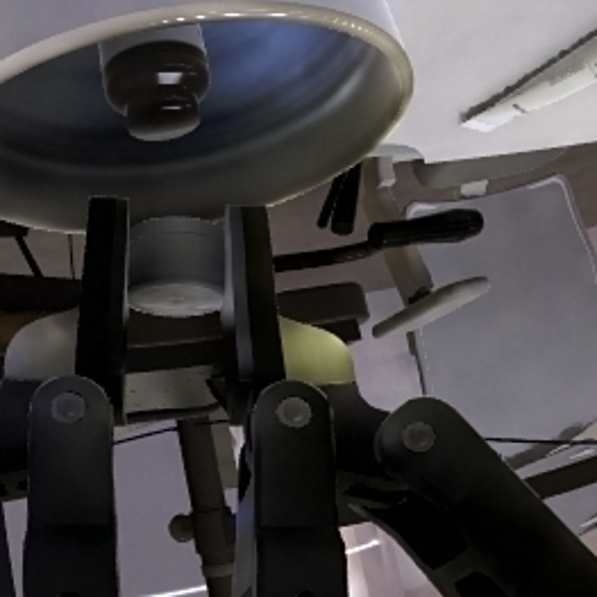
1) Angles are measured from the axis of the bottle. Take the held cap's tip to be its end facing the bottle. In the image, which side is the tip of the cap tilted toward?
Right
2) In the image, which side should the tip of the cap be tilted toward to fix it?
Left
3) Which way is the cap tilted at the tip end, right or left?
Right
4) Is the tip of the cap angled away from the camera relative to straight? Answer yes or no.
yes
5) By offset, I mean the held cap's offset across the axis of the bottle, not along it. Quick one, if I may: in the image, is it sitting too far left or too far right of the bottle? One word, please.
left
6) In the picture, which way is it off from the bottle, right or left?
left
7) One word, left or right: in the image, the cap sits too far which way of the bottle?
left
